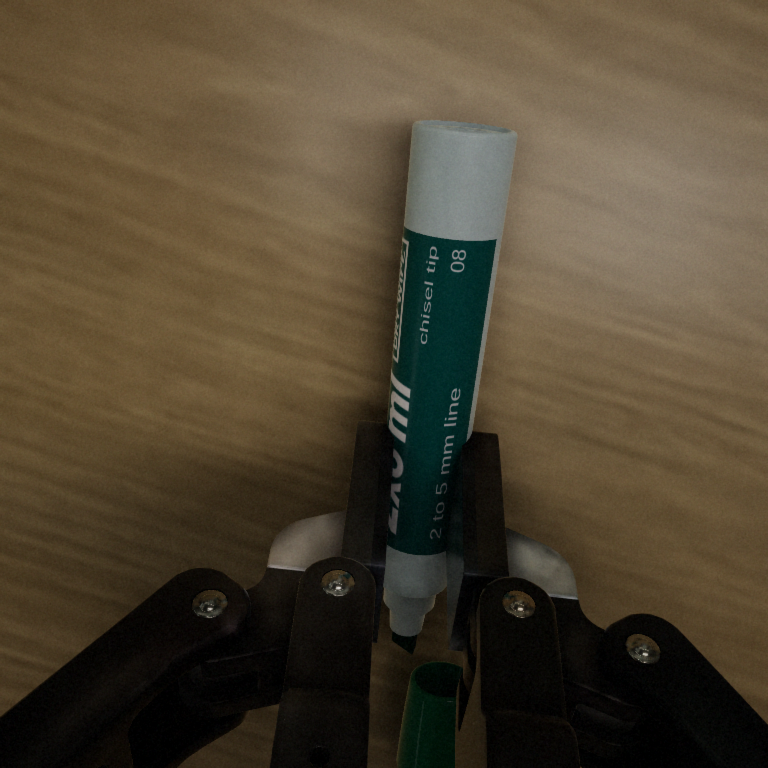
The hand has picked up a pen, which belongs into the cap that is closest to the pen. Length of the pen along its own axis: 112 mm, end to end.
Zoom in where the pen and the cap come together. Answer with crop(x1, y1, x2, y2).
crop(280, 518, 530, 768)
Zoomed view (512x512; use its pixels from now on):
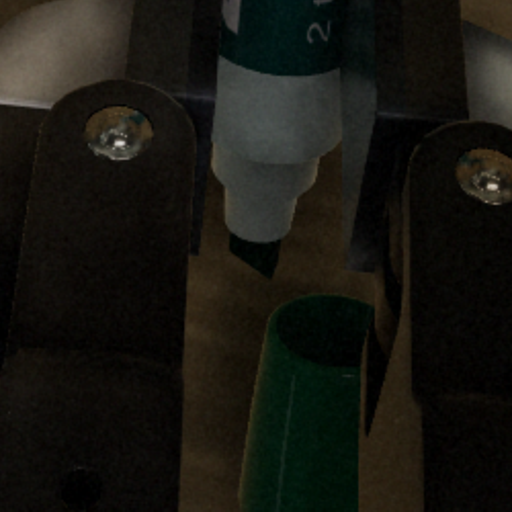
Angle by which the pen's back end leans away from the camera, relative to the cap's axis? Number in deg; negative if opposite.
-8
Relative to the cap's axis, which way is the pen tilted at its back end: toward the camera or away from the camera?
Toward
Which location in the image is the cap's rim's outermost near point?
(333, 366)
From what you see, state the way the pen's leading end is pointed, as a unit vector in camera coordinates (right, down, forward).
[-0.09, 0.92, 0.38]
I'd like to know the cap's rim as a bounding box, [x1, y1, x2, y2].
[276, 296, 395, 367]
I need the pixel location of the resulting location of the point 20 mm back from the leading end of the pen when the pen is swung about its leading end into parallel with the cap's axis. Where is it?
(275, 99)
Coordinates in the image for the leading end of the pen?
(261, 267)
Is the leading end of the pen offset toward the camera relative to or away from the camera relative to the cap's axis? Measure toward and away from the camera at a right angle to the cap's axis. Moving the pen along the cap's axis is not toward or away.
Toward
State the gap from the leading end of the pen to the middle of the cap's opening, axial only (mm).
9.9
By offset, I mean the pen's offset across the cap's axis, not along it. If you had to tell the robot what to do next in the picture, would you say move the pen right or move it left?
I'd say move it right.
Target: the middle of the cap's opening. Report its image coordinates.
(335, 330)
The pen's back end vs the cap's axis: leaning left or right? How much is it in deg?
2° right
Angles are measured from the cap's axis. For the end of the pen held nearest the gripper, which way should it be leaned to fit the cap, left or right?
left
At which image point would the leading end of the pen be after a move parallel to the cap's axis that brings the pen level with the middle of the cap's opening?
(254, 346)
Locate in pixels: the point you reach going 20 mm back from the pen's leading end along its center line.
(280, 114)
